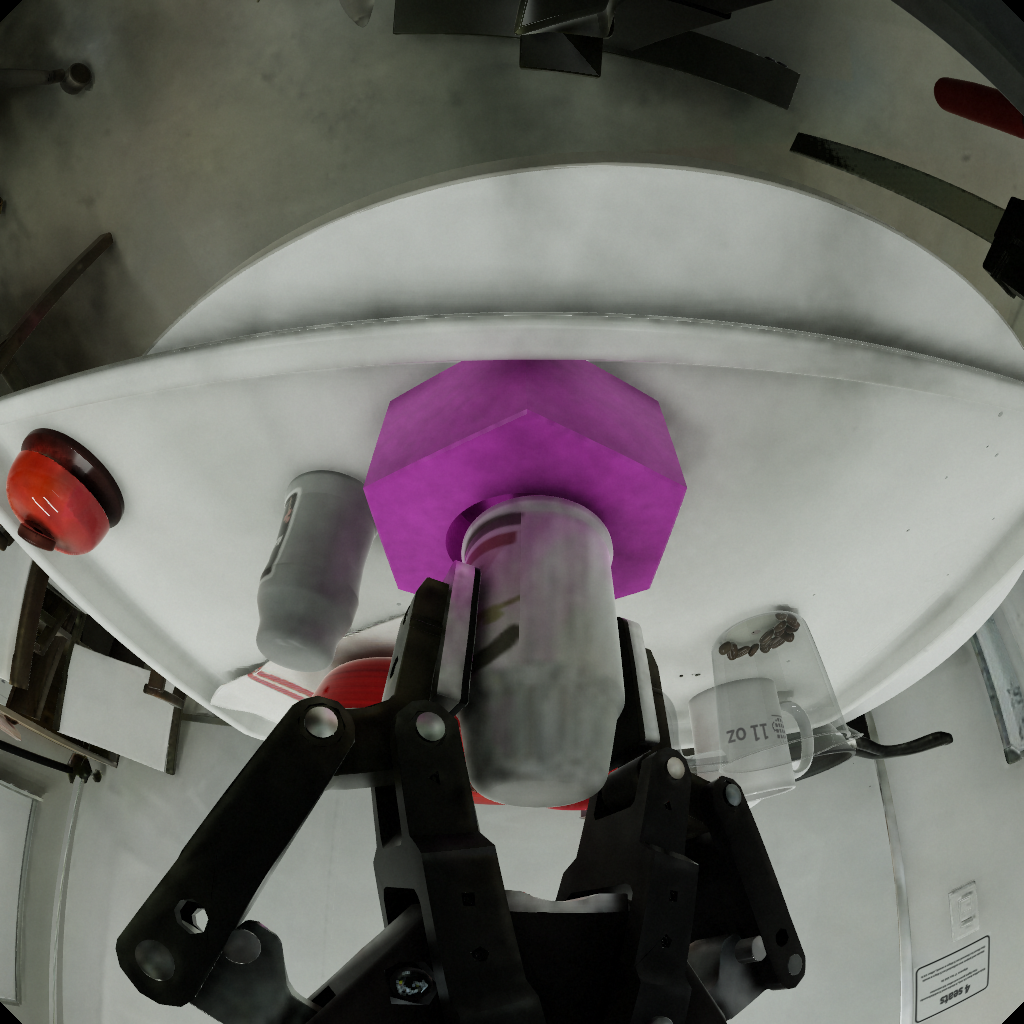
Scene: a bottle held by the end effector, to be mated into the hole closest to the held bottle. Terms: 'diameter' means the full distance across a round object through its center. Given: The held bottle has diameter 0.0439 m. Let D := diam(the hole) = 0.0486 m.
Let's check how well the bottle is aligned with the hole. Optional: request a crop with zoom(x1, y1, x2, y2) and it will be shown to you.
zoom(270, 410, 760, 900)
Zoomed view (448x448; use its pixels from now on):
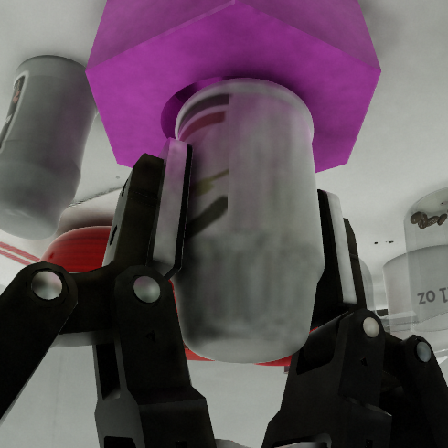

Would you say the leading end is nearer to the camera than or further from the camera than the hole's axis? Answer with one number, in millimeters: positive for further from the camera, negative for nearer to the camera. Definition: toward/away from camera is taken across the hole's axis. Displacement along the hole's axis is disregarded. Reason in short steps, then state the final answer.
Leading end at (244, 130), hole at (233, 125)
Gap along the axis ≈ 5.3 mm
Pushed straight in, it lands at (243, 117)
Its miss has a component of 8.1 px nearer to the camera
Scale that way ≈ 1.84 px/mm
Offset = 8.1 / 1.84 = 4.4 mm
Answer: -4.4

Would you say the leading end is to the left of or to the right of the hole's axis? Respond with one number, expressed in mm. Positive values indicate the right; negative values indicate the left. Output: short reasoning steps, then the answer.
Leading end at (244, 130), hole at (233, 125)
Gap along the axis ≈ 5.3 mm
Pushed straight in, it lands at (243, 117)
Its miss has a component of 11.0 px to the right
Scale that way ≈ 3.02 px/mm
Offset = 11.0 / 3.02 = 3.6 mm
Answer: 3.6

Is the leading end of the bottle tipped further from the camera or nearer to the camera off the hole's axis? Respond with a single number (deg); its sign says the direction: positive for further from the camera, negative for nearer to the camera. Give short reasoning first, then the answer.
If it were straight, the bottle would be seen about 54° from end-on
It's seen about 45° from end-on
Its rear end leans 54 - 45 = 9° nearer to the camera, so its leading end points further from the camera
Answer: 9
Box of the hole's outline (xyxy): [160, 75, 305, 164]
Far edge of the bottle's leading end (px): (244, 174)
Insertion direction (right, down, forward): [0.01, -0.75, 0.66]
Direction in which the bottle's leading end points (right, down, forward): [0.03, -0.64, 0.77]
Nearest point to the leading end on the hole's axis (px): (233, 138)
